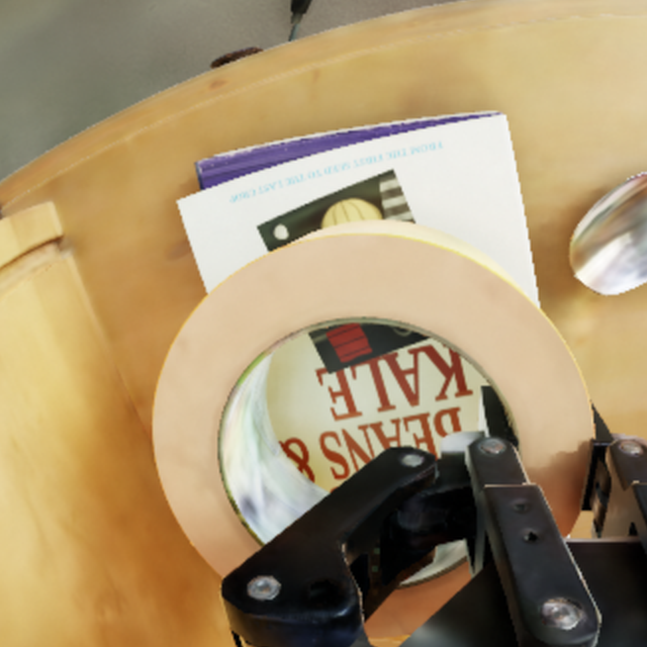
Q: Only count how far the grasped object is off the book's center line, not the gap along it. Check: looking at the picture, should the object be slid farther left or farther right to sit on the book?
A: Farther right
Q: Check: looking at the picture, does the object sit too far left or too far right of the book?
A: Too far left
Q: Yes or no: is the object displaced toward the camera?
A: Yes
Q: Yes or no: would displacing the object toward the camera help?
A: No
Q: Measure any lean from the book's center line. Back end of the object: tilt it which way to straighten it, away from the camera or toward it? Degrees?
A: Away from the camera, 5.4°
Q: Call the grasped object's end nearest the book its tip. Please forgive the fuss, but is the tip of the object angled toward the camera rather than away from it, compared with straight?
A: No
